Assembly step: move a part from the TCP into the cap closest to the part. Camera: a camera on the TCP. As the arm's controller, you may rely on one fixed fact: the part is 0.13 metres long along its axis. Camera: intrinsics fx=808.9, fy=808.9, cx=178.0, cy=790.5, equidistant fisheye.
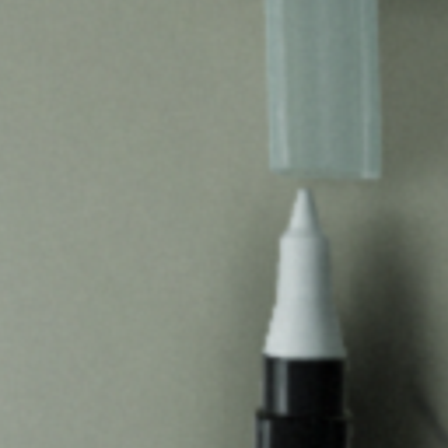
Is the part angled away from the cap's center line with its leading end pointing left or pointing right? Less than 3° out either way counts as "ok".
ok

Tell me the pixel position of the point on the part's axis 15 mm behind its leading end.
x=305, y=331

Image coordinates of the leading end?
x=305, y=187

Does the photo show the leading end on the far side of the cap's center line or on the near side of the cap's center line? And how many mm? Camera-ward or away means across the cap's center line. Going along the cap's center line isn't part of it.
Unclear from this view: somewhere between 13.0 mm to the near side and 2.0 mm to the far side. I'd look again from closer, or from another side.

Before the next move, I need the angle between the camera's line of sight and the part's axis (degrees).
85°

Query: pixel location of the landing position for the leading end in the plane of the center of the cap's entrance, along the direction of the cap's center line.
x=305, y=171

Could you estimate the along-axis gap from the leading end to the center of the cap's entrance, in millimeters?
1.7 mm

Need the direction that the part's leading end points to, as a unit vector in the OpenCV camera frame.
[-0.03, -0.79, -0.61]

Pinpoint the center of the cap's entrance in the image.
x=326, y=173

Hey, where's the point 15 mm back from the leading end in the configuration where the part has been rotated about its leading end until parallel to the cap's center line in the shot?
x=305, y=331

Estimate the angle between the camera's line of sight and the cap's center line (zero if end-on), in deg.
84°
